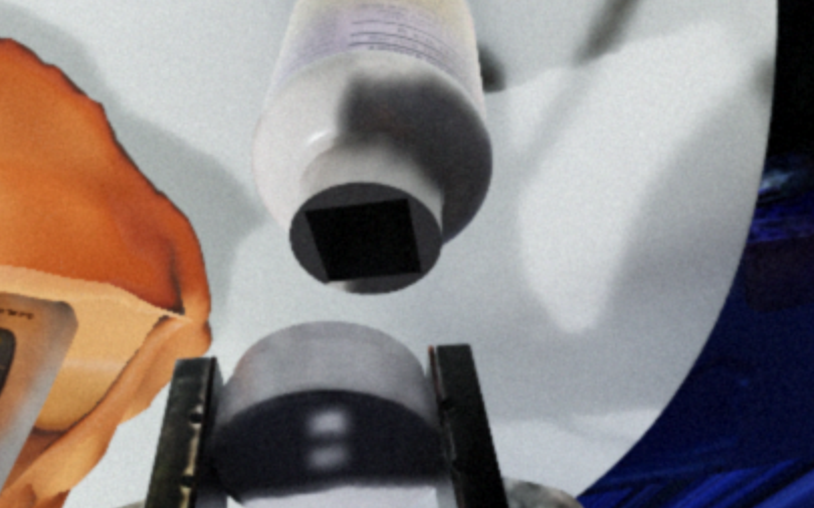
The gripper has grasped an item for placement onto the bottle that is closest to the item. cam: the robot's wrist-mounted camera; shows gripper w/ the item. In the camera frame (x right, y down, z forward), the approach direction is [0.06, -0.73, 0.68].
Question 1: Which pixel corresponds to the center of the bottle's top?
[365, 243]
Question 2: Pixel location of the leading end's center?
[329, 392]
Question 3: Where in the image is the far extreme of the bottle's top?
[359, 295]
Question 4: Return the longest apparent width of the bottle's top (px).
152 px
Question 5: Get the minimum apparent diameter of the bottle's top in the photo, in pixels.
112 px
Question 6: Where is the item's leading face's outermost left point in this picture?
[231, 388]
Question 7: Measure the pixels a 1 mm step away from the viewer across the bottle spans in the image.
3.5
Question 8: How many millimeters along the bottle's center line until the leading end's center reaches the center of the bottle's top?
31 mm
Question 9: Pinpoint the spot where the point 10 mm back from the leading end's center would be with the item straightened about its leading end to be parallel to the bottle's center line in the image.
[324, 439]
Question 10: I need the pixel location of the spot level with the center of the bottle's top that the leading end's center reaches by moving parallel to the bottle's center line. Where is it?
[342, 274]
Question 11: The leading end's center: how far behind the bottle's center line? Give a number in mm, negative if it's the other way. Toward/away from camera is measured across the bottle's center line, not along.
10
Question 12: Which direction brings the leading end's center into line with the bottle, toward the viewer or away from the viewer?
Toward
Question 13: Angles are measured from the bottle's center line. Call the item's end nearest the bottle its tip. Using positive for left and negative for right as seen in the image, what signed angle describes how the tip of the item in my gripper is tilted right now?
4.0°
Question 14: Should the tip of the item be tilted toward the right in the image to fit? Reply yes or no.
yes
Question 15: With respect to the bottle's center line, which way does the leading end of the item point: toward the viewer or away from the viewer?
Away
